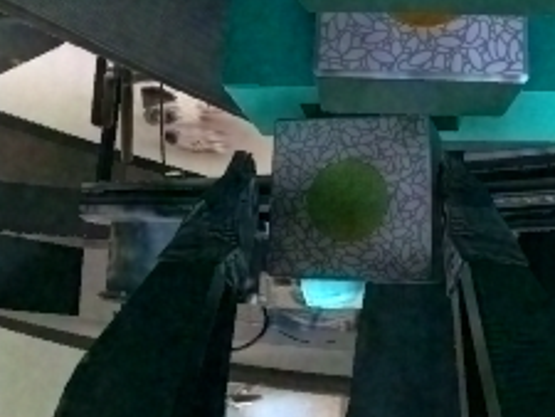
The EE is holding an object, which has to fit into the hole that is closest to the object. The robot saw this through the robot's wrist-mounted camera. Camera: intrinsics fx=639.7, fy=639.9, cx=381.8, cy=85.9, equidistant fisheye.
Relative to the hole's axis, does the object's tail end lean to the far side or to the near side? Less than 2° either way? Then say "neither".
neither
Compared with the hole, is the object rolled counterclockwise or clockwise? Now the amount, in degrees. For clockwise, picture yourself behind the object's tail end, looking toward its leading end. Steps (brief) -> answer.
Across its leading end, its midline runs from (288, 129) to (436, 124)
Matched to the hole, that would run from (285, 125) to (436, 127)
So it's rolled about 11° counterclockwise
So: Counterclockwise, 11°
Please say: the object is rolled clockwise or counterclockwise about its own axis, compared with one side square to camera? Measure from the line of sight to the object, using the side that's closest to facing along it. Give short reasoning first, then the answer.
Across its leading end, its midline runs from (288, 129) to (436, 124)
Square to the camera, that would run from (284, 124) to (436, 128)
So it's rolled about 14° counterclockwise
So: Counterclockwise
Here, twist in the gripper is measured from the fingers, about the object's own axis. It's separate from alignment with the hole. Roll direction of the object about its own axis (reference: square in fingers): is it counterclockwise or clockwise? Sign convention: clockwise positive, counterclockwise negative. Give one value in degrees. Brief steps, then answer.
Across its leading end, its midline runs from (288, 129) to (436, 124)
Square in the fingers, that would run from (284, 124) to (436, 128)
So it's rolled about 13° counterclockwise
So: -13
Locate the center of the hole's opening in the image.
(383, 118)
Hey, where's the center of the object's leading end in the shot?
(360, 126)
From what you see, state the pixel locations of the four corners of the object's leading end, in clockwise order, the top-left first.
(273, 117), (430, 112), (441, 134), (302, 138)
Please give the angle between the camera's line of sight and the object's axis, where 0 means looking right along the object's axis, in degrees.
76°
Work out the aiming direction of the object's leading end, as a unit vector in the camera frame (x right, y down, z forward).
[0.02, -0.95, 0.31]
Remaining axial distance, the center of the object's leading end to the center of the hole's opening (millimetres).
3.6 mm
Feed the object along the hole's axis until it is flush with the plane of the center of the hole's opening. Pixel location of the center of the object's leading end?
(360, 112)
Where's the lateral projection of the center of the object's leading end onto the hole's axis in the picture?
(383, 132)
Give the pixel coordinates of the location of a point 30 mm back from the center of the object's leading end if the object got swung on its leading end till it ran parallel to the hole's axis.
(355, 251)
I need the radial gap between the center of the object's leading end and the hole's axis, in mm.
7.1 mm
